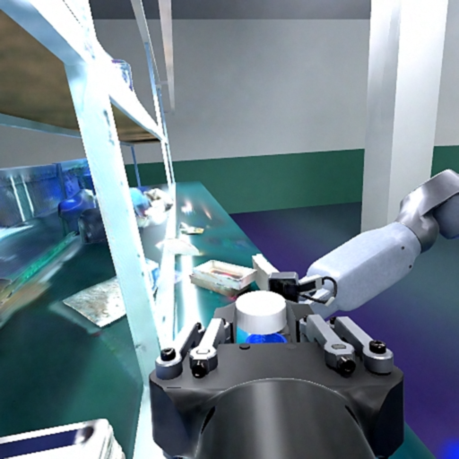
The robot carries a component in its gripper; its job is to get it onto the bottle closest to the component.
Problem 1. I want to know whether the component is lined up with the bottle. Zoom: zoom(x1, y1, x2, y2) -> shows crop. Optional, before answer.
zoom(200, 280, 300, 380)
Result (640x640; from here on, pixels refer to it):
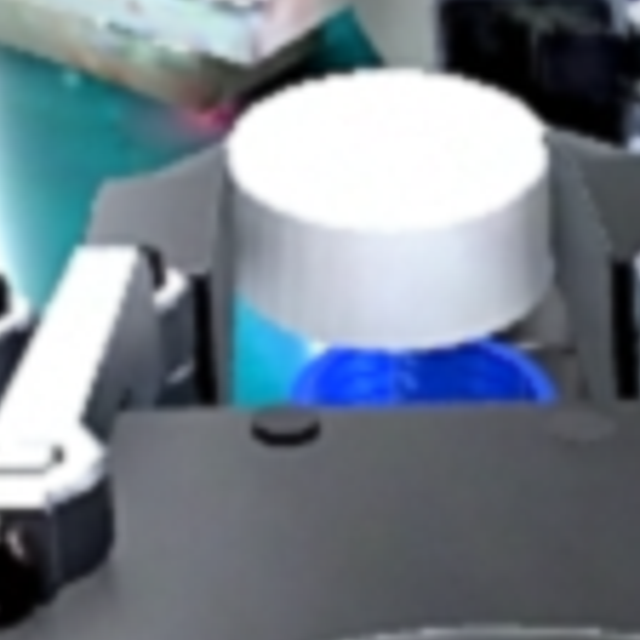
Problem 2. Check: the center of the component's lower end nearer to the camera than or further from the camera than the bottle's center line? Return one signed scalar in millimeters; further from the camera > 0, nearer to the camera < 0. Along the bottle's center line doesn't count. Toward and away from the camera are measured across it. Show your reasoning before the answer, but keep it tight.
Bottom at (391, 260), bottle at (422, 401)
Gap along the axis ≈ 14.5 mm
Pushed straight on, it lands at (396, 372)
Its miss has a component of 28.9 px further from the camera
Scale that way ≈ 5.27 px/mm
Offset = 28.9 / 5.27 = 5.5 mm
So: +5.5
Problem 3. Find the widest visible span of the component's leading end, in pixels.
326
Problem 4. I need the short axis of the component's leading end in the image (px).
170
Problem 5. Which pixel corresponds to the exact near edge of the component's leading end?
(393, 353)
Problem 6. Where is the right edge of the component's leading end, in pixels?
(555, 258)
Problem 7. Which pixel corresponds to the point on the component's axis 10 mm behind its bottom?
(387, 180)
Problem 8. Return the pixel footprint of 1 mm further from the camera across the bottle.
5.4
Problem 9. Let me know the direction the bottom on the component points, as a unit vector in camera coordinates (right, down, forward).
[0.06, 0.97, 0.23]
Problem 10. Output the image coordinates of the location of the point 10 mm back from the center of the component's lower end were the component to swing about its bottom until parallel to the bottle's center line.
(388, 181)
